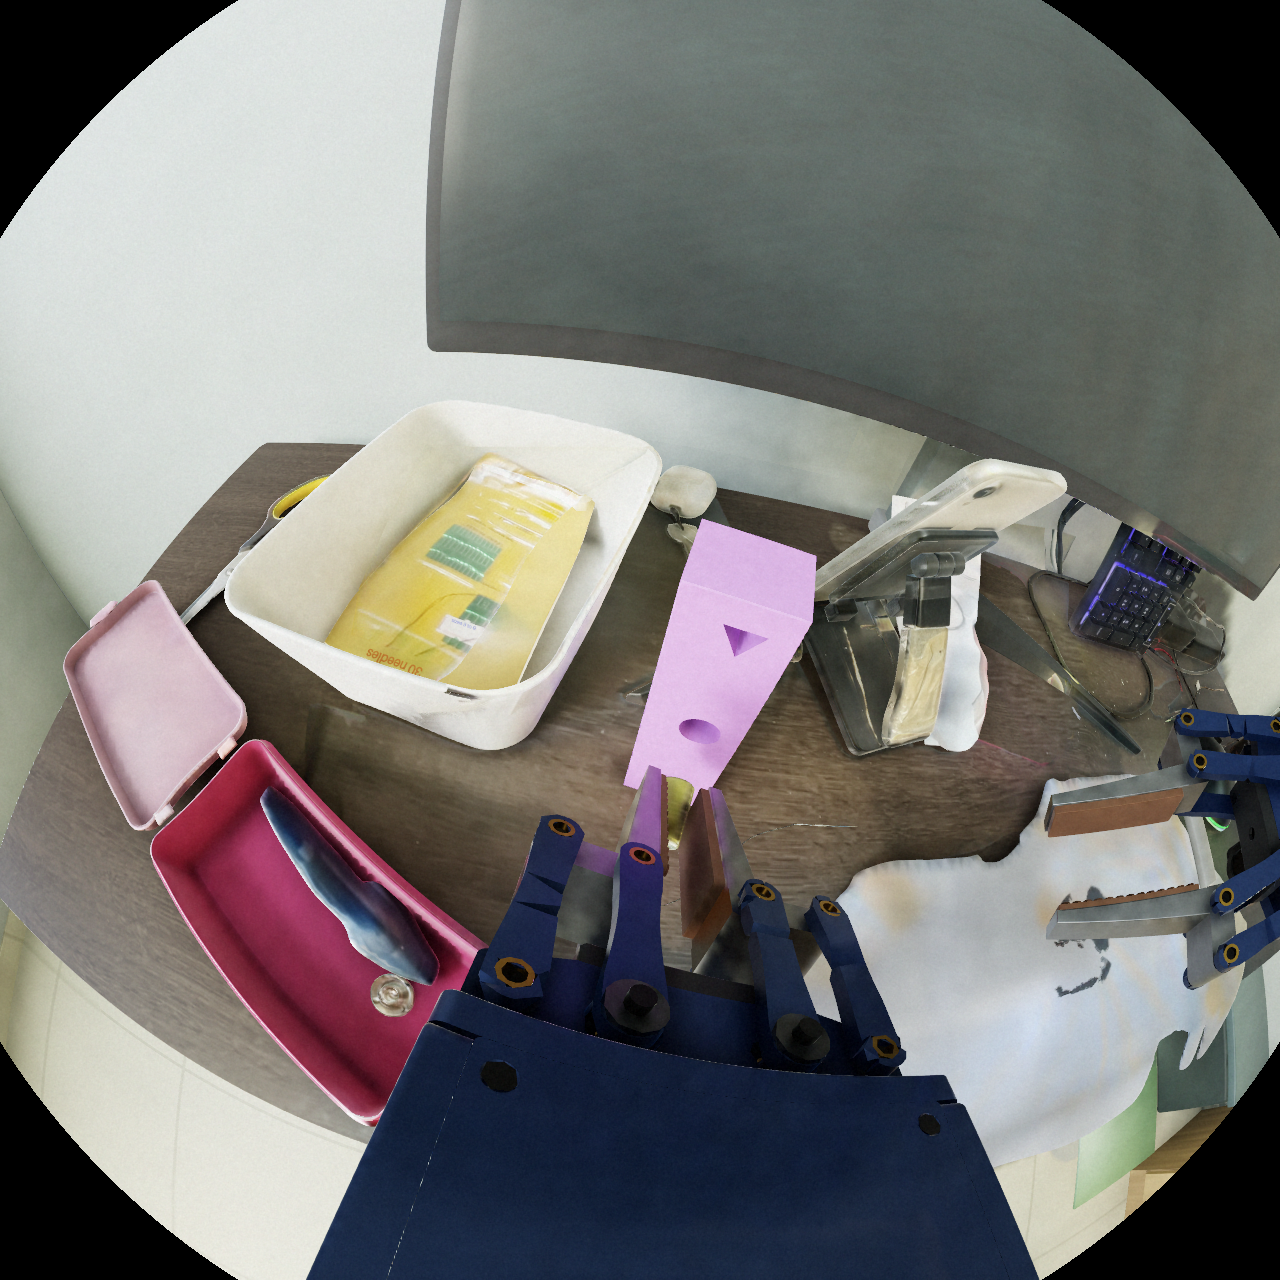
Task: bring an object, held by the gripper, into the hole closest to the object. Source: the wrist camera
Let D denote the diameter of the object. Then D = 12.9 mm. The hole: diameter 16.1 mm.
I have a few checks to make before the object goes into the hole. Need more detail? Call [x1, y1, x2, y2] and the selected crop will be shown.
[590, 650, 760, 820]
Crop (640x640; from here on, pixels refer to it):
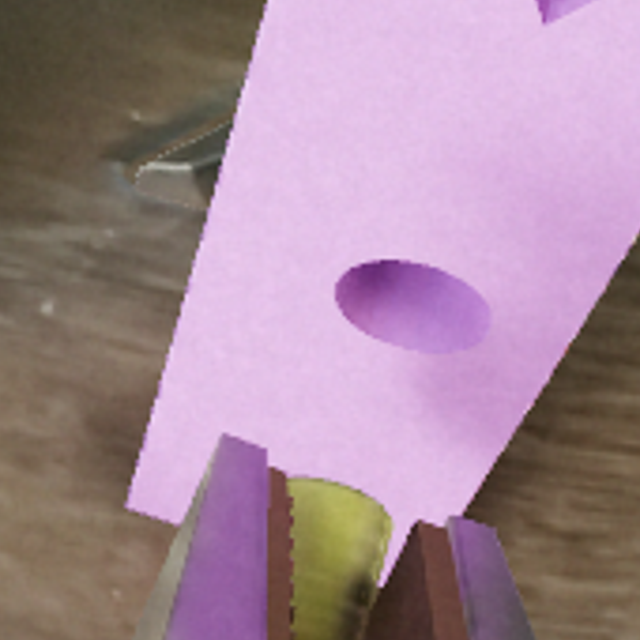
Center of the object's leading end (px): (329, 501)
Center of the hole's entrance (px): (413, 308)
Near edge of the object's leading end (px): (335, 477)
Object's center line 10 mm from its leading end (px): (301, 600)
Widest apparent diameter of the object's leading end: 137 px
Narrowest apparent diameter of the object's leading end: 46 px
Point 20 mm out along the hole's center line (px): (366, 482)
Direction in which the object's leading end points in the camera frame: [0.28, -0.79, 0.55]
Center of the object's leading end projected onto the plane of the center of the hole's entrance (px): (386, 299)

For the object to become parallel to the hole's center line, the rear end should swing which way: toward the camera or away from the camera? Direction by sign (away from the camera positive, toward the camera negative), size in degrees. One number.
-7

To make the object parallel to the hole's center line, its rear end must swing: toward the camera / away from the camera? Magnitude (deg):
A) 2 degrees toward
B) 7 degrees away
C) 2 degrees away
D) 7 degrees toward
D
